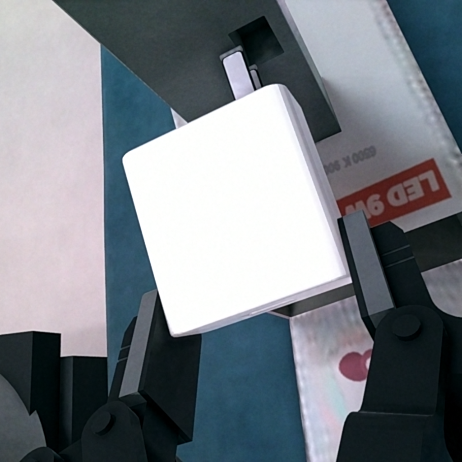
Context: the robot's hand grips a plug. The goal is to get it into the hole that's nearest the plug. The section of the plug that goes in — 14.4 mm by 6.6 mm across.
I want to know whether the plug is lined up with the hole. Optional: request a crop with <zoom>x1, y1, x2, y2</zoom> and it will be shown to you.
<zoom>150, 0, 400, 250</zoom>
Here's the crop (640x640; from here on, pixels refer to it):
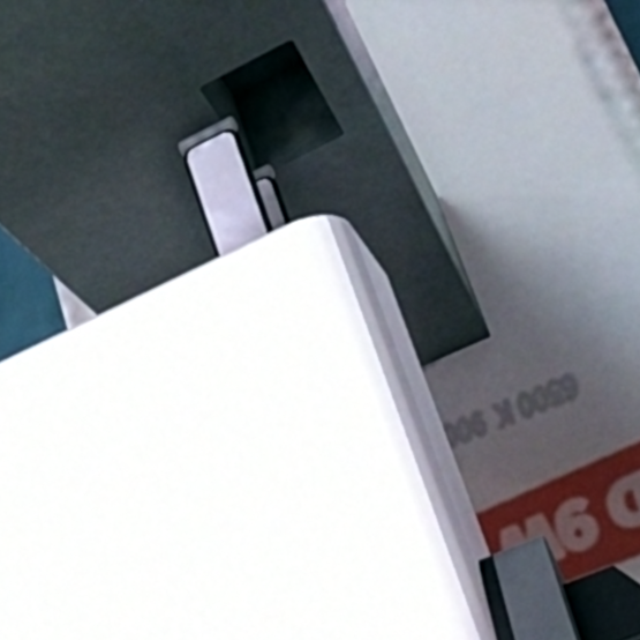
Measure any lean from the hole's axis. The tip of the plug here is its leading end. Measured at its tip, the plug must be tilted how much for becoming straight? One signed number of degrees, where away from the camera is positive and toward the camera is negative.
+7°
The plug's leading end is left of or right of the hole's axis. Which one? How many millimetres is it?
Left, 6.6 mm
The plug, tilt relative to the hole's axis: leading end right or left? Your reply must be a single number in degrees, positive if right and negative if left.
-1
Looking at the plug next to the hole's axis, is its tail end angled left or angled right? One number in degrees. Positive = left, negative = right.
-1
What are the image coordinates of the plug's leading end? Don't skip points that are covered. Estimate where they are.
[225, 154]
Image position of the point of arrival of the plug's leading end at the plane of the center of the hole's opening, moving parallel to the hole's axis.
[222, 142]
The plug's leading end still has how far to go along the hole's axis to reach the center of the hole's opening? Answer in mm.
1.7 mm
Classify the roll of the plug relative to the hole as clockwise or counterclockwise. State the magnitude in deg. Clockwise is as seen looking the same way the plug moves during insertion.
0°
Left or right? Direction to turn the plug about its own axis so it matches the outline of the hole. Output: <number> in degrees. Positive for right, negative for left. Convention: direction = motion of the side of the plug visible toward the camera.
0
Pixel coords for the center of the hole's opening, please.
[274, 112]
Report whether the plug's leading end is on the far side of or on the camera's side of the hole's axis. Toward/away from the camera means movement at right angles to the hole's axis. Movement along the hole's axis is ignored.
Far side
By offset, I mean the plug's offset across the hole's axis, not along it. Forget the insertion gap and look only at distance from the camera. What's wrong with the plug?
Too far from the camera.
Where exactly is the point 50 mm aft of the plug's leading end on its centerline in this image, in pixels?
[370, 570]
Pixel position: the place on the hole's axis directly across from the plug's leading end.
[279, 124]
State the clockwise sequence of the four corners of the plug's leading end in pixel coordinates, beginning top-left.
[175, 140], [230, 112], [272, 167], [221, 192]
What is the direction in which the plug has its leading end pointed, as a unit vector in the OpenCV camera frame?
[-0.30, -0.93, 0.23]
